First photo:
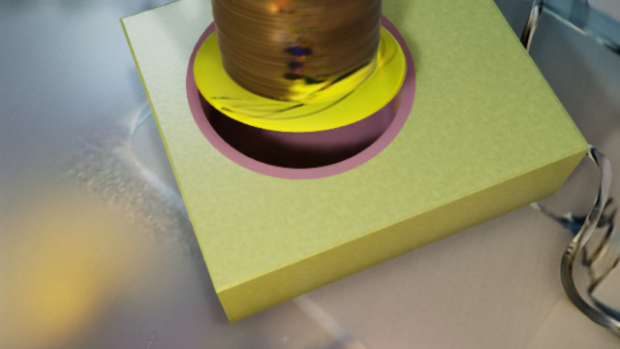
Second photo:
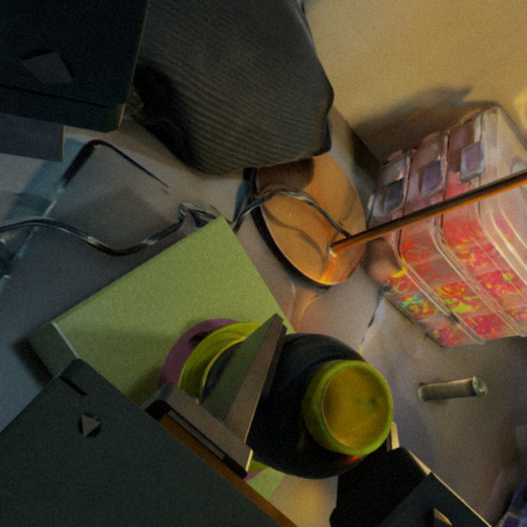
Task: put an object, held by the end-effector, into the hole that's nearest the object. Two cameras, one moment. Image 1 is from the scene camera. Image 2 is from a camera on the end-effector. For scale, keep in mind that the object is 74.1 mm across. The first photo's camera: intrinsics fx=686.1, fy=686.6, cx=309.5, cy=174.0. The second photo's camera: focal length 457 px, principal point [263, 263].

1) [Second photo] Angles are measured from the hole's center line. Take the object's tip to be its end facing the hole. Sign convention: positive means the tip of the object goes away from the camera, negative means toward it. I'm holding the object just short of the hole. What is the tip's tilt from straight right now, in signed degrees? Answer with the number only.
19
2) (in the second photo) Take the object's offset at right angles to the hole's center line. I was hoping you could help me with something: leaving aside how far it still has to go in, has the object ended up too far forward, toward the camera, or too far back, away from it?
back
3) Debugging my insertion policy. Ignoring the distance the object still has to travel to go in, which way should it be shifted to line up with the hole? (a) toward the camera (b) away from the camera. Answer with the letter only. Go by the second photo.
a
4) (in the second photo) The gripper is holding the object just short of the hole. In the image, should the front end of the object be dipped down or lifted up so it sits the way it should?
down
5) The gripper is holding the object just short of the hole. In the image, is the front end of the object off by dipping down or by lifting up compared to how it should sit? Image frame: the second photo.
up
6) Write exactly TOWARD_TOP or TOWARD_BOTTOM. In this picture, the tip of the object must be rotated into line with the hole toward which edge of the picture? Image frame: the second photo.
TOWARD_BOTTOM
